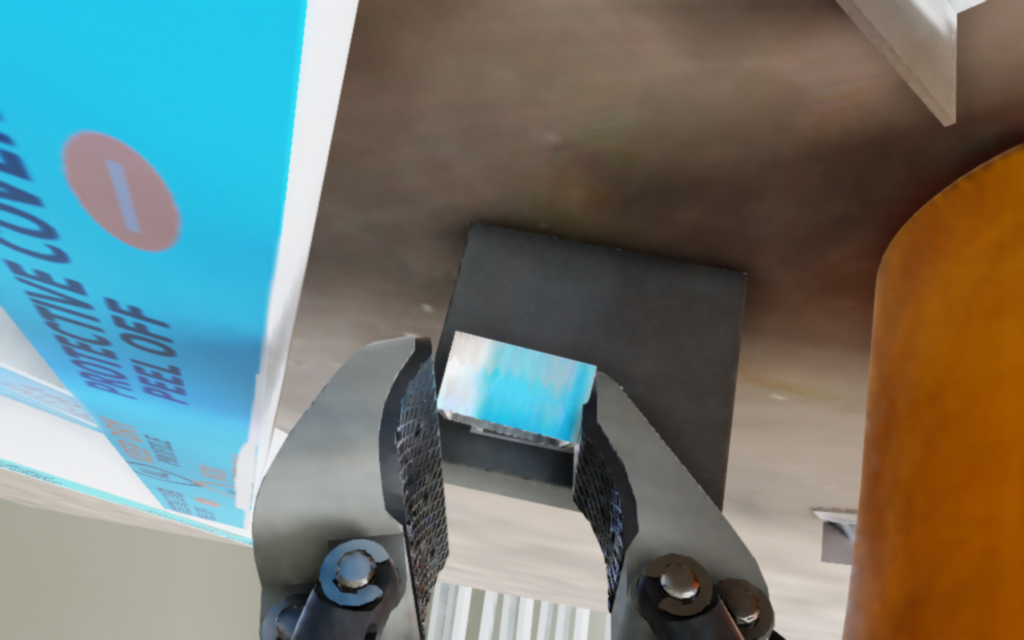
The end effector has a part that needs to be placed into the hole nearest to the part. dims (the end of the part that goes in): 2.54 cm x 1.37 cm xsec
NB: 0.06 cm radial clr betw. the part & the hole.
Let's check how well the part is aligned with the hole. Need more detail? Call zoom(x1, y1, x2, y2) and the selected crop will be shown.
zoom(350, 180, 760, 590)
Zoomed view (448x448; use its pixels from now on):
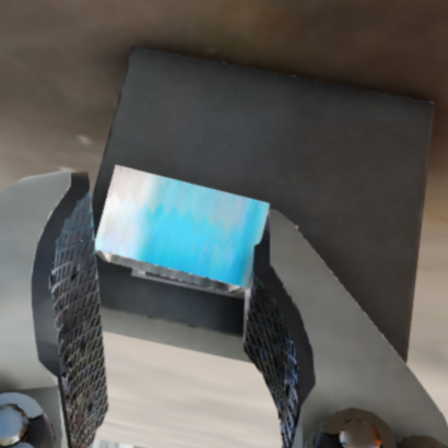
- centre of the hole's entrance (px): [215, 250]
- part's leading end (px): [177, 241]
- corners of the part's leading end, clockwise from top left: [121, 189], [252, 222], [235, 294], [102, 260]
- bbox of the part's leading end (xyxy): [102, 189, 252, 294]
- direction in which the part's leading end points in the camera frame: [-0.01, 0.19, 0.98]
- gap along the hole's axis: 2.7 mm
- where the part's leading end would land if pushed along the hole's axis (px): [177, 245]
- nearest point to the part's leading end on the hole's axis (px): [216, 246]
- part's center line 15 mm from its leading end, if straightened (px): [178, 214]

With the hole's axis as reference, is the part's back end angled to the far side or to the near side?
near side

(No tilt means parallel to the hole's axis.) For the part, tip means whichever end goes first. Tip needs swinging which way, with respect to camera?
Toward the camera.

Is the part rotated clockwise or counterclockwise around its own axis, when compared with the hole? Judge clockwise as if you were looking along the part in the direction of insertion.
clockwise

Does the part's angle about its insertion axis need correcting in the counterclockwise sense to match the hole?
Yes.

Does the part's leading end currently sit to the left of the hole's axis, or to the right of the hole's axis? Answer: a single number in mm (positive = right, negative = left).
-7.2

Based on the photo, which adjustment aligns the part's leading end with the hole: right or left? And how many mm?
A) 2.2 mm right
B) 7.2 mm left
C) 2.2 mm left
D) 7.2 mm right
D

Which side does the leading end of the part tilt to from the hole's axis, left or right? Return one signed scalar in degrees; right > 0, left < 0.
-1.6

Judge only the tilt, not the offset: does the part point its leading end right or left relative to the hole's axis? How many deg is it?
1.6 degrees left

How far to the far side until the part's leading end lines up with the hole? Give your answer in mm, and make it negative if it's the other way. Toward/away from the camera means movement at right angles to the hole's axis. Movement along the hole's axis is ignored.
-0.2

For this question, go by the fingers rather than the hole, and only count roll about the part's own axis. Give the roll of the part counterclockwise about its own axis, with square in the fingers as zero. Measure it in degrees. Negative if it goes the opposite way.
-15.9
